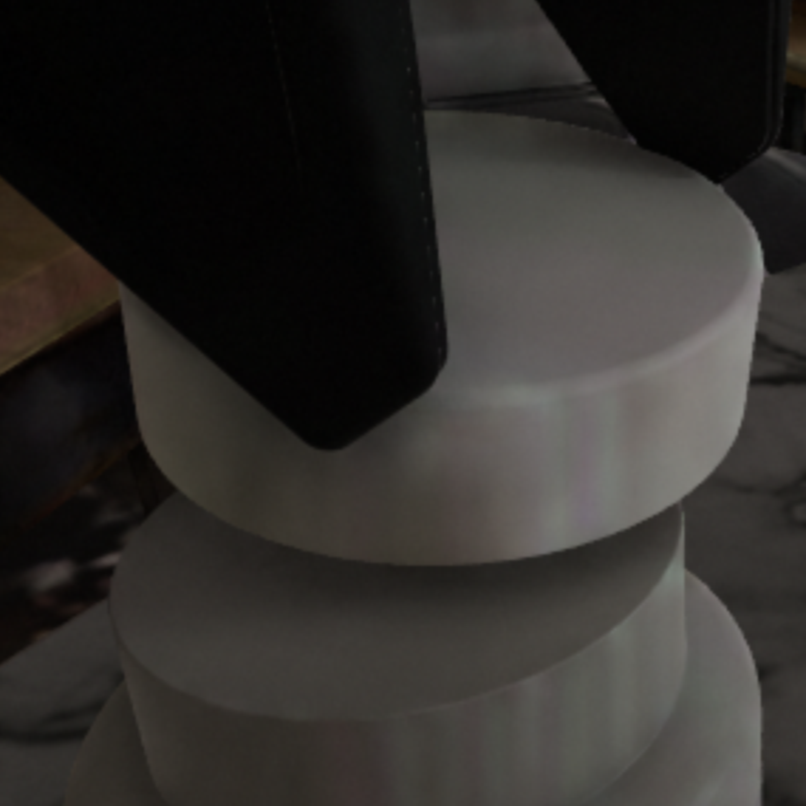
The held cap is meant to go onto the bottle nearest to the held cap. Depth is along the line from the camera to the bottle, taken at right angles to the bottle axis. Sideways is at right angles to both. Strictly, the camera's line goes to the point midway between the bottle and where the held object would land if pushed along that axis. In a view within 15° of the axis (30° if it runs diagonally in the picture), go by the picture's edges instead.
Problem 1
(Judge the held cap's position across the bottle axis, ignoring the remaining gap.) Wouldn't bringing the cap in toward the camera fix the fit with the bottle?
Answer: Yes

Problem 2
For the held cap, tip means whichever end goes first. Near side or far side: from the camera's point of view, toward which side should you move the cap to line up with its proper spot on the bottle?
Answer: Near side

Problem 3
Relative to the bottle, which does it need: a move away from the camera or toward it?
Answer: toward

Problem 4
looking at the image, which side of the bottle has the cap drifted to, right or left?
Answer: right

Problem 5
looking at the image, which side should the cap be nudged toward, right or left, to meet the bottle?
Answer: left

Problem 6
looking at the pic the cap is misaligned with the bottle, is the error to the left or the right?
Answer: to the right

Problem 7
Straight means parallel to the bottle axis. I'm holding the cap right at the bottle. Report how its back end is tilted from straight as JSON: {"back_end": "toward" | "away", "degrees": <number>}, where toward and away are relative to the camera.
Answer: {"back_end": "toward", "degrees": 5.6}

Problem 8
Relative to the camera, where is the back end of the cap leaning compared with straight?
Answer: Toward the camera

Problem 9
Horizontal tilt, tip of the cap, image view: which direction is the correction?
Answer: Right

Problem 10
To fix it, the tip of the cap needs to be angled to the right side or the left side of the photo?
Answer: It needs to be angled to the right side.
